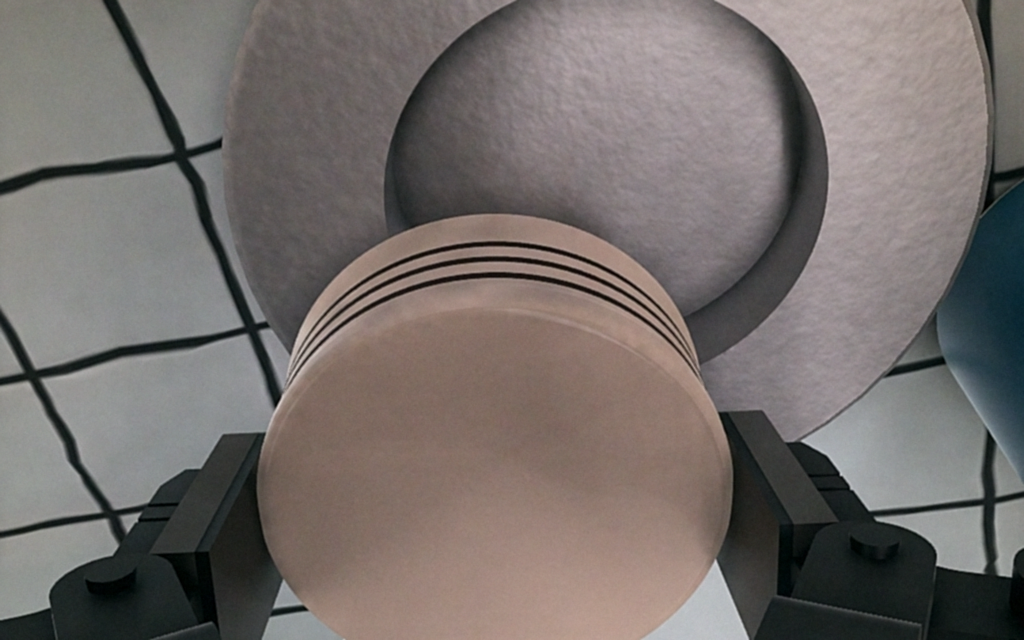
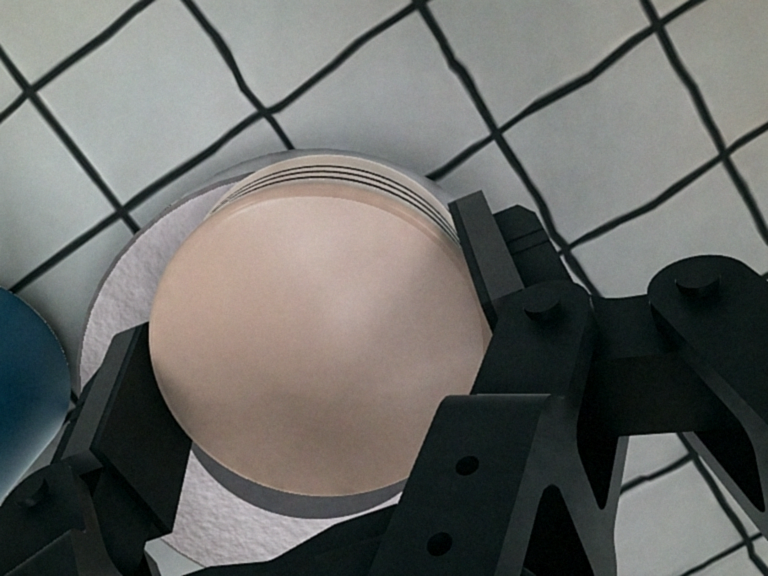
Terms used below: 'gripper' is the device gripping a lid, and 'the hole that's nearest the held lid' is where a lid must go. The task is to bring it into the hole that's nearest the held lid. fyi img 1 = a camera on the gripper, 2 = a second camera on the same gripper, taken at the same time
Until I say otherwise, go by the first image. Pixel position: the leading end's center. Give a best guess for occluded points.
(494, 403)
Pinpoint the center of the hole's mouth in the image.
(605, 205)
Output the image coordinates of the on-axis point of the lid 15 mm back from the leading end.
(495, 461)
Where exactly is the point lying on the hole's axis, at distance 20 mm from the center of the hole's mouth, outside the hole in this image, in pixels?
(616, 266)
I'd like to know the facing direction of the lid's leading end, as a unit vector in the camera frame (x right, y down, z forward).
[-0.02, -0.47, 0.88]
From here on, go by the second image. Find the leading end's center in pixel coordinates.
(331, 300)
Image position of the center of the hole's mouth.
(312, 402)
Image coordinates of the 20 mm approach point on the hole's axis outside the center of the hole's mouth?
(304, 443)
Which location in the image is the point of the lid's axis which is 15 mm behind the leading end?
(325, 328)
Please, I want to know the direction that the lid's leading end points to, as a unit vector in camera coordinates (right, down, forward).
[0.01, -0.36, 0.93]
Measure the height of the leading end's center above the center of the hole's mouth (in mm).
13.8
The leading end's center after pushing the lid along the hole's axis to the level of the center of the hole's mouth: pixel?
(335, 281)
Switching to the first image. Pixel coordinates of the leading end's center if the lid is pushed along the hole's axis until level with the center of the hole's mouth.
(495, 355)
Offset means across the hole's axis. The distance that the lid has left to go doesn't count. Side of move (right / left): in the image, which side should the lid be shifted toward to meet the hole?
Right
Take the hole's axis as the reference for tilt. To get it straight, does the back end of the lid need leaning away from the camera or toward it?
Away from the camera
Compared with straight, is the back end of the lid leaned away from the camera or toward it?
Toward the camera
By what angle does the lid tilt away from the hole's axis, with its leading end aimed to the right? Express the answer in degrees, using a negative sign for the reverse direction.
-2
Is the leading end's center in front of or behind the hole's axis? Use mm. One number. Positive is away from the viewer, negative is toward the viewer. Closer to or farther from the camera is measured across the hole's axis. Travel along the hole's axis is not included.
25.8
